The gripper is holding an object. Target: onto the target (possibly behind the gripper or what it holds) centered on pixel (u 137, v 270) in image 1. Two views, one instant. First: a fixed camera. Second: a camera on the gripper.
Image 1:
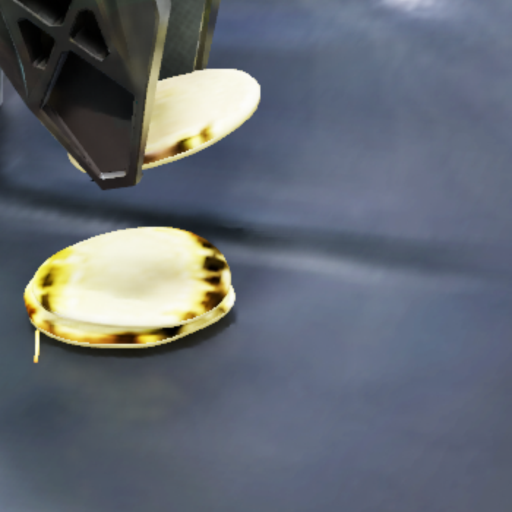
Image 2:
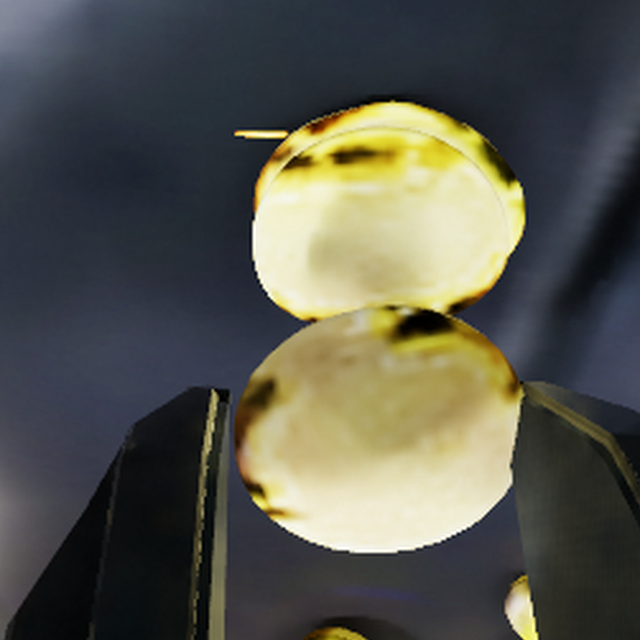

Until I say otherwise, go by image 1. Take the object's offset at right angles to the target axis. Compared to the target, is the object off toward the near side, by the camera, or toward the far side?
Toward the near side, 1.3 mm.

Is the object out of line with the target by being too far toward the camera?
Yes

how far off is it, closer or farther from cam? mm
closer, 1.3 mm

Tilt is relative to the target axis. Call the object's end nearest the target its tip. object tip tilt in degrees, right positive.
17

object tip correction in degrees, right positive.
-17

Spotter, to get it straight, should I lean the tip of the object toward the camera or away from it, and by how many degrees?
Away from the camera, 3°

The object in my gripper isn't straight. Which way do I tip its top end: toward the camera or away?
Toward the camera.

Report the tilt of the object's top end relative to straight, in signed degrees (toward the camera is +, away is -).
-3°

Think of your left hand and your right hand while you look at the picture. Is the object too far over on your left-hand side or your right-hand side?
It's too far over on the right-hand side.
